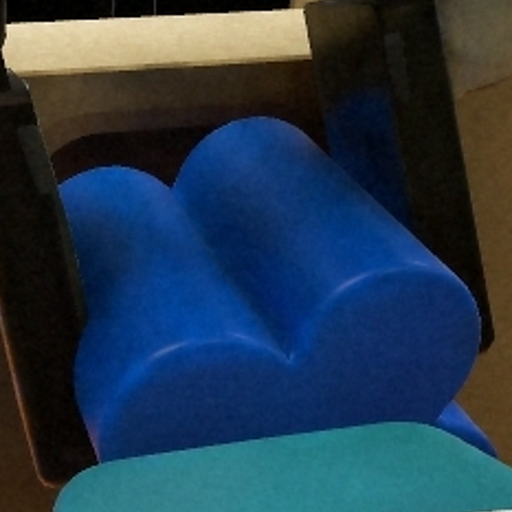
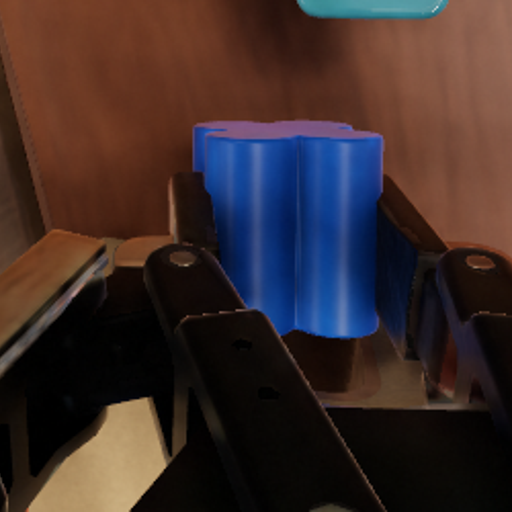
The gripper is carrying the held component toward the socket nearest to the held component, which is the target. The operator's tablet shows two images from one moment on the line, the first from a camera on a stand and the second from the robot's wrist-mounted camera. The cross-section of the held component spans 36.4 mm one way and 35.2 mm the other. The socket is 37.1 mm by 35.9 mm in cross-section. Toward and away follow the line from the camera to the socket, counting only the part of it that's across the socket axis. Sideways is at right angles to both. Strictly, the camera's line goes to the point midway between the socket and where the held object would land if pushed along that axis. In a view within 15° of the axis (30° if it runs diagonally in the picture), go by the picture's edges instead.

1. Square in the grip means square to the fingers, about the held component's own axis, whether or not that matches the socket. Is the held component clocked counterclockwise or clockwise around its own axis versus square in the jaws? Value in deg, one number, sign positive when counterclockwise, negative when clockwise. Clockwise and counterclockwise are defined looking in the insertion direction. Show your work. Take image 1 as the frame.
Across its leading end, its midline runs from (45, 329) to (332, 224)
Square in the fingers, that would run from (41, 316) to (334, 236)
So it's rolled about 5° counterclockwise
Answer: 5

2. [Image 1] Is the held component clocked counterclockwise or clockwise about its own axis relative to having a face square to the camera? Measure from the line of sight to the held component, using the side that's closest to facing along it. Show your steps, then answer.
Across its leading end, its midline runs from (45, 329) to (332, 224)
Square to the camera, that would run from (61, 360) to (320, 192)
So it's rolled about 15° clockwise
Answer: Clockwise

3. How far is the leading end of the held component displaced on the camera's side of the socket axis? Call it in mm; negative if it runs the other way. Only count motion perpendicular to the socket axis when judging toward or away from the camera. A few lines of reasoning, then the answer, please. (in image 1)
Image 1: leading end at (192, 275), socket at (178, 268)
Image 2: leading end at (279, 309), socket at (276, 338)
Let g be the gap along the axis, d the offset away from image 1's camera, and s the offset to the right in image 1
s ≈ 1.0 mm
In image 1 it looks 1.6 mm out along the axis: 0.36 g + 0.93 d - 0.01 s = 1.6
In image 2 it looks 6.2 mm out along the axis: 0.87 g + 0.41 d - 0.26 s = 6.2
Solving: g = 8.1 mm, d = -1.4 mm
Answer: 1.4

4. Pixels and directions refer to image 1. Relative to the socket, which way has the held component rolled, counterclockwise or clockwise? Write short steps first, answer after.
Across its leading end, its midline runs from (45, 329) to (332, 224)
Matched to the socket, that would run from (39, 296) to (334, 256)
So it's rolled about 14° counterclockwise
Answer: Counterclockwise

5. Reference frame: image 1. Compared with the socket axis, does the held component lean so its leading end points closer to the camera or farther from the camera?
Closer

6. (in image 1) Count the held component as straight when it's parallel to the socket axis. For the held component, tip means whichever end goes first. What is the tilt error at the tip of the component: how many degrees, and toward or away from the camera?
10° toward the camera
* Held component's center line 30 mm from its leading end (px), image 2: (281, 174)
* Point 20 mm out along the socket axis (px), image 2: (286, 255)
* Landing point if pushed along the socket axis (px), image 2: (275, 342)
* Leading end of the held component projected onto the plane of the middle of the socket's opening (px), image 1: (179, 255)
